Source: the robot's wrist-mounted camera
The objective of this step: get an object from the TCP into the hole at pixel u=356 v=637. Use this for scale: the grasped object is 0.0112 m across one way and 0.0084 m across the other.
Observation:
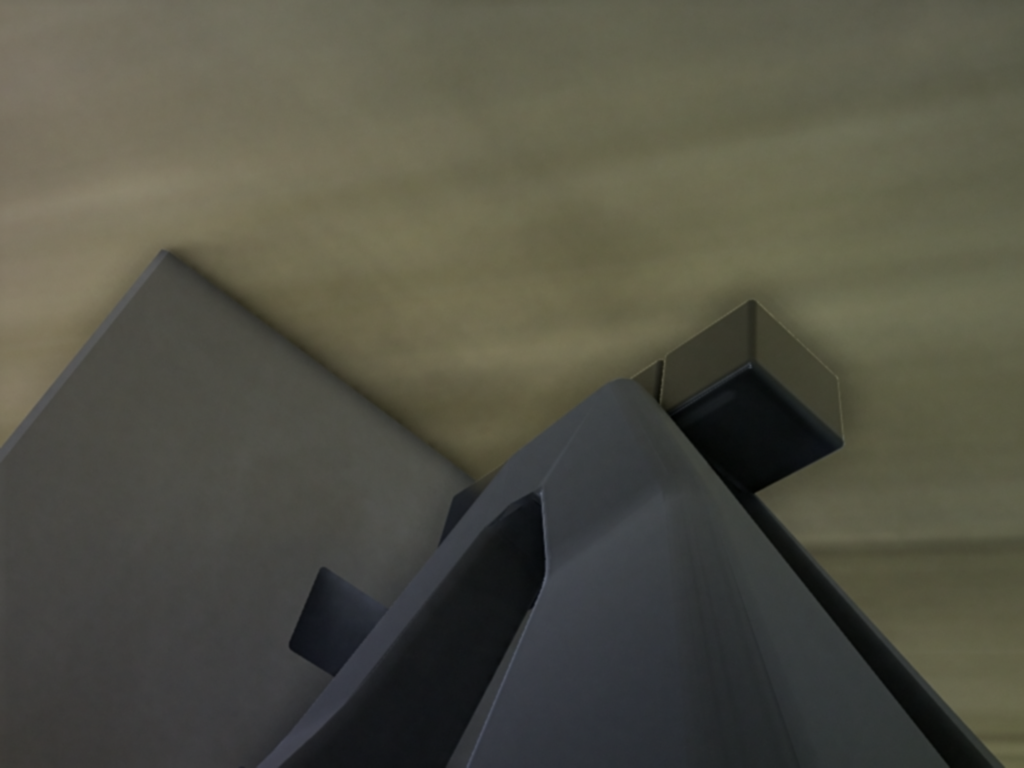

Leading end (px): (484, 556)
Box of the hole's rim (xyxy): [286, 564, 418, 713]
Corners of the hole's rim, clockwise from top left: (321, 564), (418, 628), (392, 713), (286, 647)
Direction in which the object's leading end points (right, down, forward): [-0.65, 0.48, 0.59]
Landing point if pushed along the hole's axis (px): (432, 586)
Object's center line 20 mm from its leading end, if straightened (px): (627, 472)

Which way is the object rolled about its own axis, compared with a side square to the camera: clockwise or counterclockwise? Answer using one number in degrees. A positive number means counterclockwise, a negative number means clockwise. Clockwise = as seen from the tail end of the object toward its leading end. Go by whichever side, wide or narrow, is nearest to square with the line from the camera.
34.3

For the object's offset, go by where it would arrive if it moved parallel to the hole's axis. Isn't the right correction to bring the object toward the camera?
Yes

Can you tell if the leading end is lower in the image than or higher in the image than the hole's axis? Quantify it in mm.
Higher, 1 mm

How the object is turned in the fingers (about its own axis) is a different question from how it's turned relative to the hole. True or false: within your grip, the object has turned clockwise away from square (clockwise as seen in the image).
False
